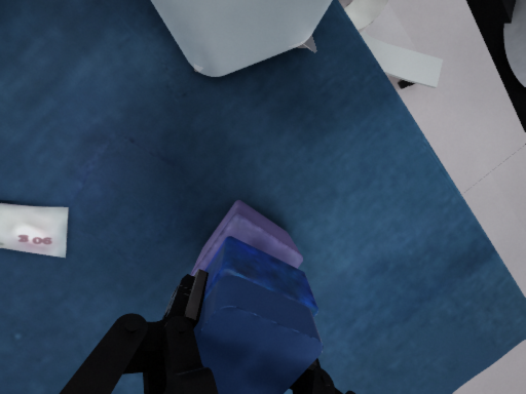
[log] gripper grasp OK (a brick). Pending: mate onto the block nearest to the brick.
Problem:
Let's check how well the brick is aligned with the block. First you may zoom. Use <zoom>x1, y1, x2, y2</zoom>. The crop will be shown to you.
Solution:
<zoom>140, 150, 380, 390</zoom>
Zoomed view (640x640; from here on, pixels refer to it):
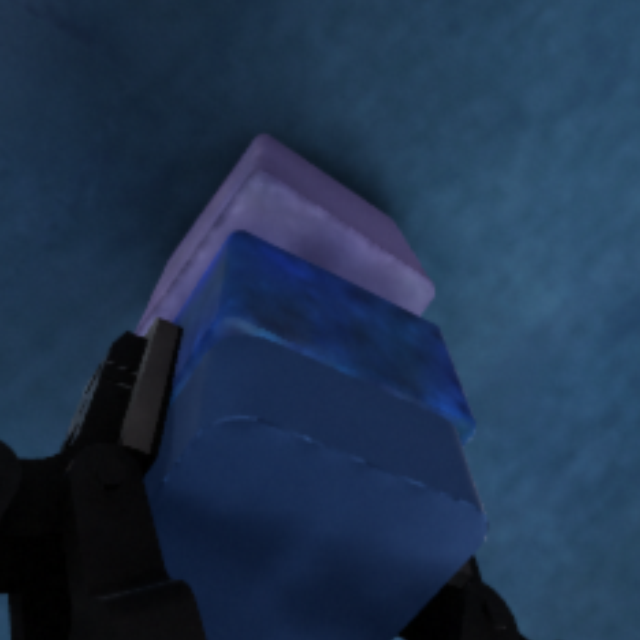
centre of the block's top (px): (284, 323)
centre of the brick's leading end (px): (281, 368)
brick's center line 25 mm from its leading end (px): (282, 447)
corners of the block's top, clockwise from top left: (256, 171), (438, 293), (310, 463), (126, 355)
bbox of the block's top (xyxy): [126, 171, 438, 463]
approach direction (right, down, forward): [-0.08, -0.15, 0.98]
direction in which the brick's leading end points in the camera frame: [-0.08, -0.35, 0.94]
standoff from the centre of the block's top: 24 mm
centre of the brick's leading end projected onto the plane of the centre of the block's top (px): (280, 324)

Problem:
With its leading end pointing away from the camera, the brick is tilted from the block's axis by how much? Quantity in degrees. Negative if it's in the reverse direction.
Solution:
-11.4

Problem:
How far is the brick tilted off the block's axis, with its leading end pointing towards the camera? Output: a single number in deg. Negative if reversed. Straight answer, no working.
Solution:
11.4

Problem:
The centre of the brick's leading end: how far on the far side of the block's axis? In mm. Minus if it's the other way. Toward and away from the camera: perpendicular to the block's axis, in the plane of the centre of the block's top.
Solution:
0

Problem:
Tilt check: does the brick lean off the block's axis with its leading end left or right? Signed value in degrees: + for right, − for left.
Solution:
0.2

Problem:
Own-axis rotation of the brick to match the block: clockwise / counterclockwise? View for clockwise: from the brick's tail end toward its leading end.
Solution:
clockwise
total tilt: 11.4°
